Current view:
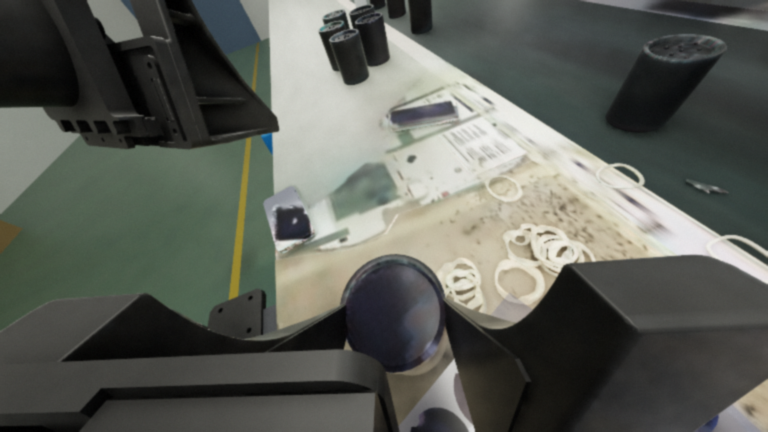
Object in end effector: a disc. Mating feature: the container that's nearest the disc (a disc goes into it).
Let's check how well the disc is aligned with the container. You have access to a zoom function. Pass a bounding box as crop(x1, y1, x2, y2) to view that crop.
crop(290, 192, 530, 432)
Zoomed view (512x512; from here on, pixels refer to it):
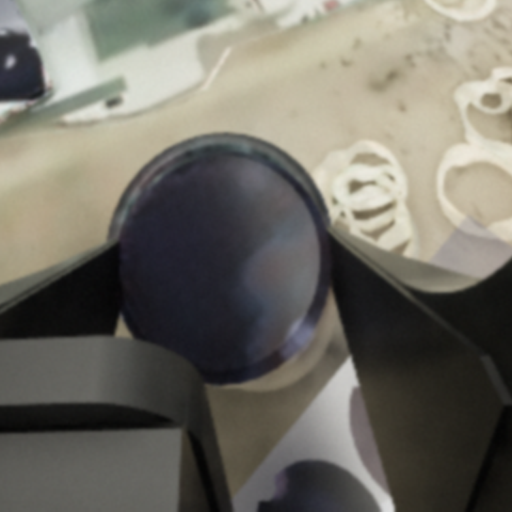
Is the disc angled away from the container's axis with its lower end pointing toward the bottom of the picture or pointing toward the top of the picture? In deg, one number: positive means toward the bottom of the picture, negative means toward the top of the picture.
-1
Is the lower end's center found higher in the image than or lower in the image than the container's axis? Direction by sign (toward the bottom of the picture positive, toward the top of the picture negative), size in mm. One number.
10.5
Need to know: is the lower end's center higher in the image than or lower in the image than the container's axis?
lower
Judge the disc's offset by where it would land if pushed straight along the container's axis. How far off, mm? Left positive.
-4.9 mm
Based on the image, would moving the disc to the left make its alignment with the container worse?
No
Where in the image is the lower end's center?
(225,263)
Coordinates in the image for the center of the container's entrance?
(213,235)
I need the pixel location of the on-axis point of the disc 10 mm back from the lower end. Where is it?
(218,254)
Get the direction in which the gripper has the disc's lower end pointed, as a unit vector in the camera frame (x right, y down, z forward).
[0.23, 0.57, 0.79]
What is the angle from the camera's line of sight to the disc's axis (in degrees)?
17°
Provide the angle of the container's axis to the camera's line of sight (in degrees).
20°
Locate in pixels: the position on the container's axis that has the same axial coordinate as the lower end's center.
(208,226)
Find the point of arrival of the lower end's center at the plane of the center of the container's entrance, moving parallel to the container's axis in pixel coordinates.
(230,270)
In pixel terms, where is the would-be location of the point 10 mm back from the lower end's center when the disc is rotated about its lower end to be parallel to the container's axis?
(218,253)
